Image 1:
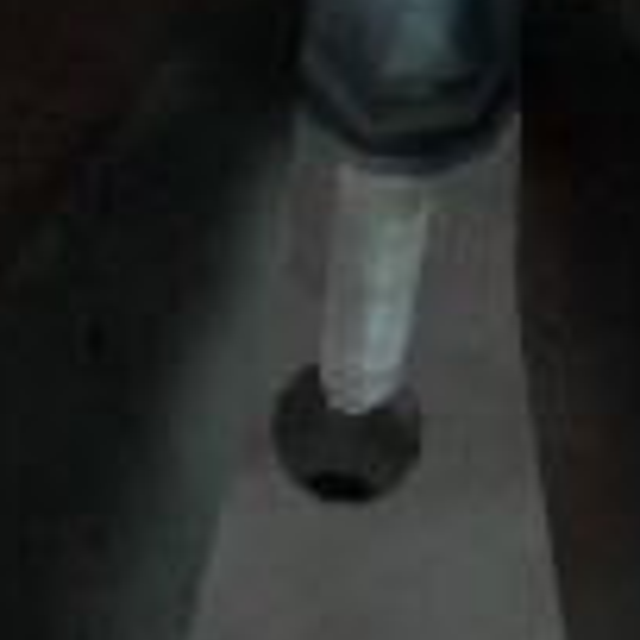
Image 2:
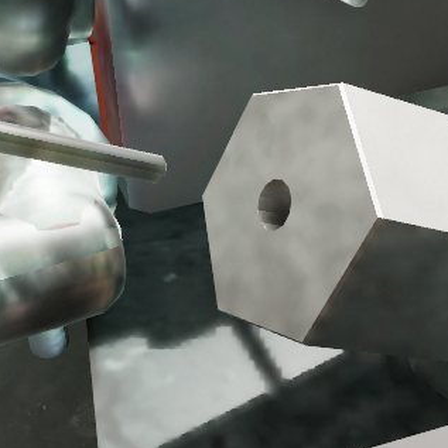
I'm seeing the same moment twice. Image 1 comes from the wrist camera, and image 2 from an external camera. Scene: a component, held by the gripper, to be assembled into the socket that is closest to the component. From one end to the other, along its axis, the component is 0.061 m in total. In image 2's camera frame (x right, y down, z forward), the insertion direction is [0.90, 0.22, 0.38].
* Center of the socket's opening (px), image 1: (347, 429)
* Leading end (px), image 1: (360, 371)
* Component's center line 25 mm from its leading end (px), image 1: (377, 244)
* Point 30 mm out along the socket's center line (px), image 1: (365, 299)
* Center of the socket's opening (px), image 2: (274, 204)
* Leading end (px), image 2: (160, 170)
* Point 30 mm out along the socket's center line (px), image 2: (109, 170)
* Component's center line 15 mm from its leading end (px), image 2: (70, 151)
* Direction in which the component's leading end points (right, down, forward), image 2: [0.90, 0.21, 0.38]
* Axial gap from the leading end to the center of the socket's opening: 22 mm
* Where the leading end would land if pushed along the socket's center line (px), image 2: (274, 194)
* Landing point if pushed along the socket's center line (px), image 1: (348, 458)
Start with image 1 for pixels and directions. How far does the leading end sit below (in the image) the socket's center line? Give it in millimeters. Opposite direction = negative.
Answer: +2
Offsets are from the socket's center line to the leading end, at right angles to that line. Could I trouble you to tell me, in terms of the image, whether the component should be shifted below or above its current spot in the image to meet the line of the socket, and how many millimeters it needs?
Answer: Above, 2 mm
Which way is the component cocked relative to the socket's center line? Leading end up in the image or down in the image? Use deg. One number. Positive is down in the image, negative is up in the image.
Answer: +0.4
